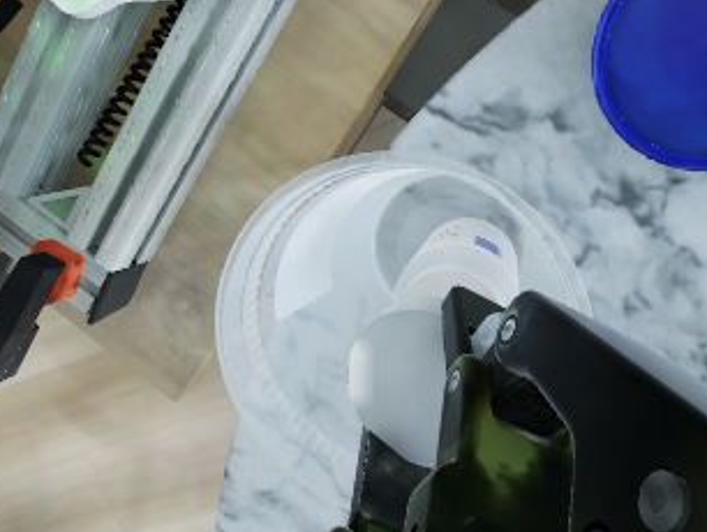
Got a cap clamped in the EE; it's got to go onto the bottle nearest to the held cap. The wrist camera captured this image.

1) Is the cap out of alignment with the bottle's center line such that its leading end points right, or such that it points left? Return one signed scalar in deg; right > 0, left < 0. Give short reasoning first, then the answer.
Leading end at (435, 371)
10 mm back along its center line: (424, 386)
If it were straight, that would be at (430, 386)
The difference has a component of 5.7 px left
At about 3.57 px/mm, that's 5.7 / 3.57 = 1.6 mm
Its tail end leans asin(1.6 / 10) = 9° that way, so its leading end points right
Answer: +9
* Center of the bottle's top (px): (448, 325)
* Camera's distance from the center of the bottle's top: 19.9 cm
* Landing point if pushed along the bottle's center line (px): (449, 327)
